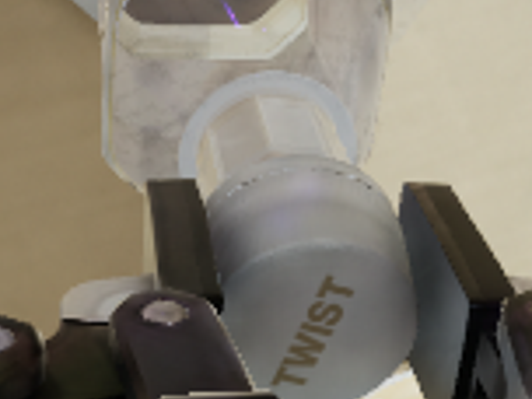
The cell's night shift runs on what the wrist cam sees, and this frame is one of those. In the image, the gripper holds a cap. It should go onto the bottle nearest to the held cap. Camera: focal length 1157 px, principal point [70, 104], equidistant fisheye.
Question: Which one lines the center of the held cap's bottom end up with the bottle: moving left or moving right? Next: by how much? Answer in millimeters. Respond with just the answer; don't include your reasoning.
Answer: right, 0.1 mm
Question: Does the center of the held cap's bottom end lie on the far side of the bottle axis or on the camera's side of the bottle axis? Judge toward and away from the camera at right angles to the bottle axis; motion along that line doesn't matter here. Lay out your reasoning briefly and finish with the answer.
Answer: Leading end at [293, 248], bottle at [284, 213]
Gap along the axis ≈ 17.9 mm
Pushed straight on, it lands at [276, 189]
Its miss has a component of 25.7 px towards the camera
Scale that way ≈ 5.21 px/mm
Offset = 25.7 / 5.21 = 4.9 mm
=> camera's side
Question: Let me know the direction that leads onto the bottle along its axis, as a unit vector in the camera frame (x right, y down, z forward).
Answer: [0.01, -0.43, 0.90]
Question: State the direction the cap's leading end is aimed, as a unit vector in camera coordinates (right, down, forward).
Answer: [0.03, -0.44, 0.90]
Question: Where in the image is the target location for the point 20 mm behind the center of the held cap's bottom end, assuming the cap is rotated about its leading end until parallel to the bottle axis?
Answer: [315, 327]
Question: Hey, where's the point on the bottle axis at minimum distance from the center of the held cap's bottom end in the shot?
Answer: [301, 274]
